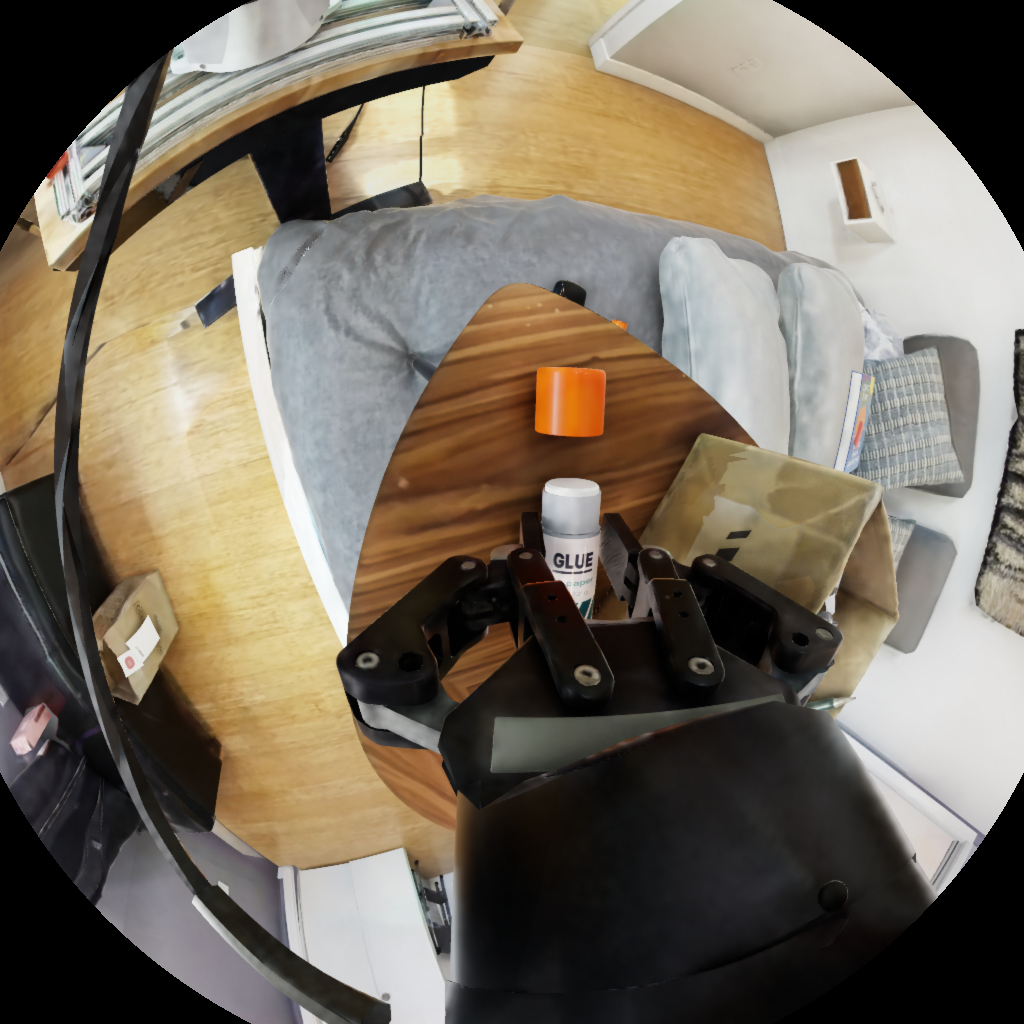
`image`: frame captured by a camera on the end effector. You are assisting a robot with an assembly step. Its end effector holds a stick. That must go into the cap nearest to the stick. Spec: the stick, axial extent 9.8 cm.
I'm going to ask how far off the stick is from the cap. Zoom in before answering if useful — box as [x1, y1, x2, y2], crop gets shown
[440, 400, 650, 610]
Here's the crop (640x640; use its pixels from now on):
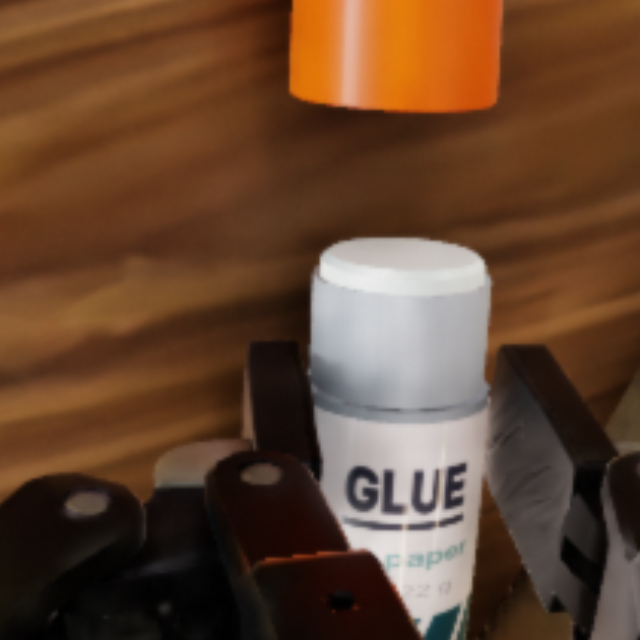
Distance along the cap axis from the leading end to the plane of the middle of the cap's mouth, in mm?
21 mm
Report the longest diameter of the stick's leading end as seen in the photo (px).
165
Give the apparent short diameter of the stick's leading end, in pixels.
35
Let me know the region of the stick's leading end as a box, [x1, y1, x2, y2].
[321, 234, 485, 271]
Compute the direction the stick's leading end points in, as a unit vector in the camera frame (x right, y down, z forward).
[0.01, -0.96, -0.29]
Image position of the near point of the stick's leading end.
[403, 270]
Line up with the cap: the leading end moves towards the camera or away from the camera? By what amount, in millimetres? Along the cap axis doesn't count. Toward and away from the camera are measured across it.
Unclear from this view: somewhere between 9 mm towards and 4 mm away. I'd look again from closer, or from another side.
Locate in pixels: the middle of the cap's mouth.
[393, 96]
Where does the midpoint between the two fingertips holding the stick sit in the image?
[388, 403]
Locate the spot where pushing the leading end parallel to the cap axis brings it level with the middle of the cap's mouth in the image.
[411, 96]
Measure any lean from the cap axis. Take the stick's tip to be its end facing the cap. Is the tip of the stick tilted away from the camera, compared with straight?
Yes
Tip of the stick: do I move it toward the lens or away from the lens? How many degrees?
Toward the lens, 2°
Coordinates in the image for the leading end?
[403, 251]
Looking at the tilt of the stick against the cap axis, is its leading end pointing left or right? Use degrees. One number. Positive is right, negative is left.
-1
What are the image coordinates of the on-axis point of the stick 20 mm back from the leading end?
[396, 391]
